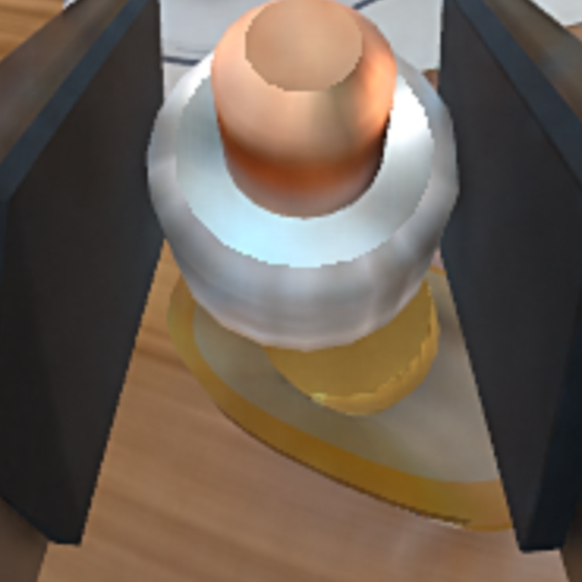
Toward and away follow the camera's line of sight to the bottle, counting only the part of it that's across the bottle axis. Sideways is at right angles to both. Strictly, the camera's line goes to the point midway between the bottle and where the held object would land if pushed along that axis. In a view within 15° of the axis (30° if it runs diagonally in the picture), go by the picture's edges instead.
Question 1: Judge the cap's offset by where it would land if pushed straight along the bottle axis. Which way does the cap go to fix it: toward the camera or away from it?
Toward the camera, 3.4 mm.
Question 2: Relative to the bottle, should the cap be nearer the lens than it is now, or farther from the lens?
Nearer
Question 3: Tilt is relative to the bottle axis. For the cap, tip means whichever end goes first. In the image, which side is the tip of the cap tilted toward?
Left
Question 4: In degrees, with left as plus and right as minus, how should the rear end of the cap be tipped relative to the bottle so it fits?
+11°
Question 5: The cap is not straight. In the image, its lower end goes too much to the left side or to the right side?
left
